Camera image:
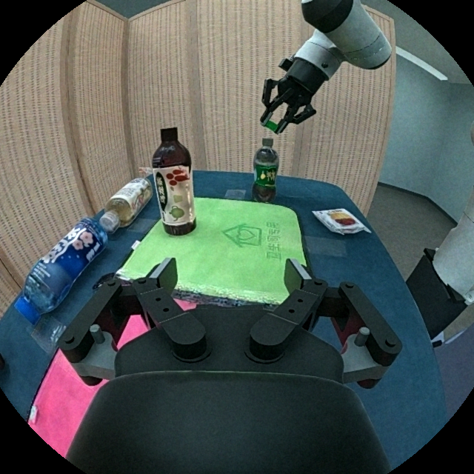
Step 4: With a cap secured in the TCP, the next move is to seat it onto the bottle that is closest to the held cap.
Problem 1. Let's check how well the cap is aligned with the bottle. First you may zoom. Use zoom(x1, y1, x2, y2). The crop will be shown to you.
zoom(210, 100, 310, 200)
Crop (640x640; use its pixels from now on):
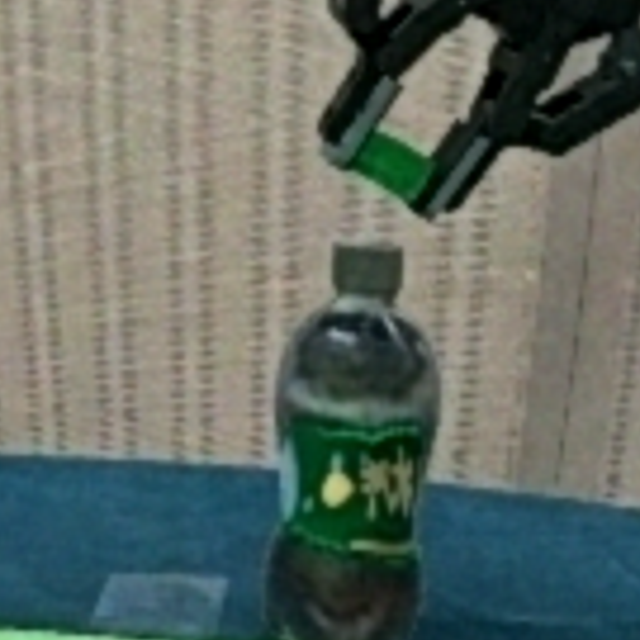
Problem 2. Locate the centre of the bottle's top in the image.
[369, 244]
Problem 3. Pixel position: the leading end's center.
[374, 182]
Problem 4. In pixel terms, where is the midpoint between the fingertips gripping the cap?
[385, 171]
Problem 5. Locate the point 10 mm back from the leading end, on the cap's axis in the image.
[388, 159]
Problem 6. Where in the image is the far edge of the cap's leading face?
[373, 182]
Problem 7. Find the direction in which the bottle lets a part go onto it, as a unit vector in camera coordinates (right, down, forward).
[-0.02, 0.81, 0.59]
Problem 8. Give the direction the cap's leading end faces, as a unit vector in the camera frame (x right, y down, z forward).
[-0.46, 0.71, 0.53]
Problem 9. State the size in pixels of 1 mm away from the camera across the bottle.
0.3
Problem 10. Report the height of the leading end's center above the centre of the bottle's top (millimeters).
23.0
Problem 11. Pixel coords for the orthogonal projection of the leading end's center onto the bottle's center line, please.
[373, 182]
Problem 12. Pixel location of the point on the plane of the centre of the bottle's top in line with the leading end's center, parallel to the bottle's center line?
[370, 244]
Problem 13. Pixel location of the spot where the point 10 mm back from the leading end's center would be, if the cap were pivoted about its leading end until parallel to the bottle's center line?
[376, 155]
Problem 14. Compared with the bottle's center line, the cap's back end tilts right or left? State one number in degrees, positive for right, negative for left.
+26
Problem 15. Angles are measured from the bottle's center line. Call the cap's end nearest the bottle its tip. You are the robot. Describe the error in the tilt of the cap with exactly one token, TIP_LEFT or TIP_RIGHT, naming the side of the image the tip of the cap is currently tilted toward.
TIP_LEFT
